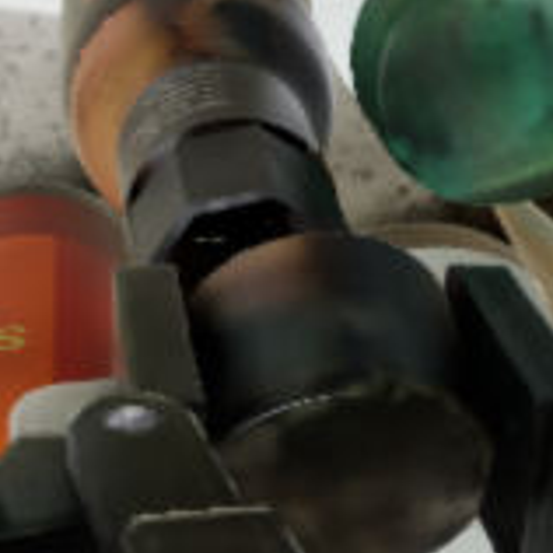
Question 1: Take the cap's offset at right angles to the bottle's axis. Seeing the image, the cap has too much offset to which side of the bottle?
The right

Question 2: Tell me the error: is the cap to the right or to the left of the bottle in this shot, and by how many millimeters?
To the right, 5.3 millimeters

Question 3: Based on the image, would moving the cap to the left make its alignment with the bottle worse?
No

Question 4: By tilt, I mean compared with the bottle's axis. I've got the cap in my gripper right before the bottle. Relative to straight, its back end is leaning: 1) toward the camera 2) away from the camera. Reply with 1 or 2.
2

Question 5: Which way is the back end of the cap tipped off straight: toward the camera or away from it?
The back end is tipped away from the camera.

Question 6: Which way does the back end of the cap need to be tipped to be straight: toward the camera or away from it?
The back end needs to be tipped toward the camera.

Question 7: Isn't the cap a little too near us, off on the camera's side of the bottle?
No

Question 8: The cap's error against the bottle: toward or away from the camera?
Away

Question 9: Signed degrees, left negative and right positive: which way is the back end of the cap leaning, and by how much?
-4°

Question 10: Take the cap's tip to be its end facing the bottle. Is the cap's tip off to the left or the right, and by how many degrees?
The right, 4°

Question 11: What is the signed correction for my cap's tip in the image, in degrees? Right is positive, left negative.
-4°
